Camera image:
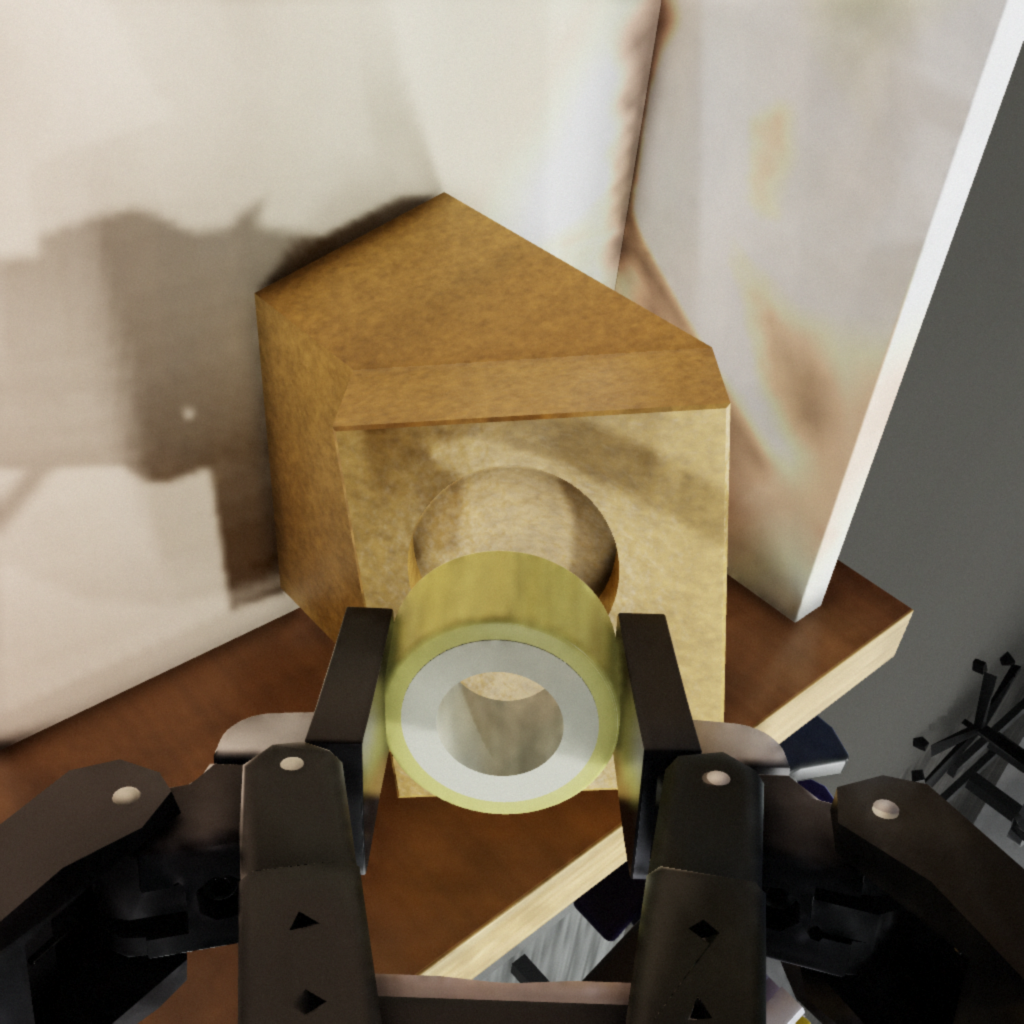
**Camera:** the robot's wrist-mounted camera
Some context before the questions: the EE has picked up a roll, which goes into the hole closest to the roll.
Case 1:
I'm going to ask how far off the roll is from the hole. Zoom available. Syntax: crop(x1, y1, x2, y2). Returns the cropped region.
crop(250, 320, 740, 810)
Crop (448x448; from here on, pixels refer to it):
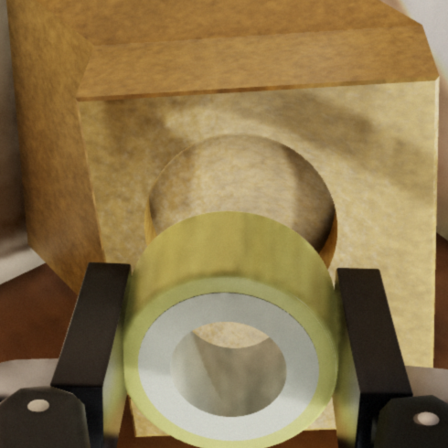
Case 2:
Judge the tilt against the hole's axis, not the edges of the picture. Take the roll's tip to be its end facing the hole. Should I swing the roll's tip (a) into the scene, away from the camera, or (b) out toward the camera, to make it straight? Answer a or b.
a
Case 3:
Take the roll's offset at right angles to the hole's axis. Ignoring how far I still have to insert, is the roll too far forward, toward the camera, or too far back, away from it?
It's too far forward.
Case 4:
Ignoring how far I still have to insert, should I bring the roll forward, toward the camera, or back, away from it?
I should bring it back.
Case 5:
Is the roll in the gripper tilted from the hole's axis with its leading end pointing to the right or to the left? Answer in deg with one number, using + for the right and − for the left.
-1
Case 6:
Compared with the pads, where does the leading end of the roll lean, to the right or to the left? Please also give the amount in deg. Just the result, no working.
Right, 1 degree
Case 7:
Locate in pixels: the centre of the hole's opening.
(240, 231)
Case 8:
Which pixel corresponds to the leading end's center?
(232, 302)
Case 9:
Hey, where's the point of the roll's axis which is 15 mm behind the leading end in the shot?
(229, 365)
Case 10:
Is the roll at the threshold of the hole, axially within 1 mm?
No
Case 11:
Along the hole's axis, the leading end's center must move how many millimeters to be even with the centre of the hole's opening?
26.7 mm
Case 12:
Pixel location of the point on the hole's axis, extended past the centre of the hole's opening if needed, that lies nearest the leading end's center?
(236, 315)
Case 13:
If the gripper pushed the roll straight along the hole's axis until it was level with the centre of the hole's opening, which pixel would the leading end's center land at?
(237, 219)
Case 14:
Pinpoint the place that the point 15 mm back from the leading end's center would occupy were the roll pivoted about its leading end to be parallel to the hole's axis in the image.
(229, 359)
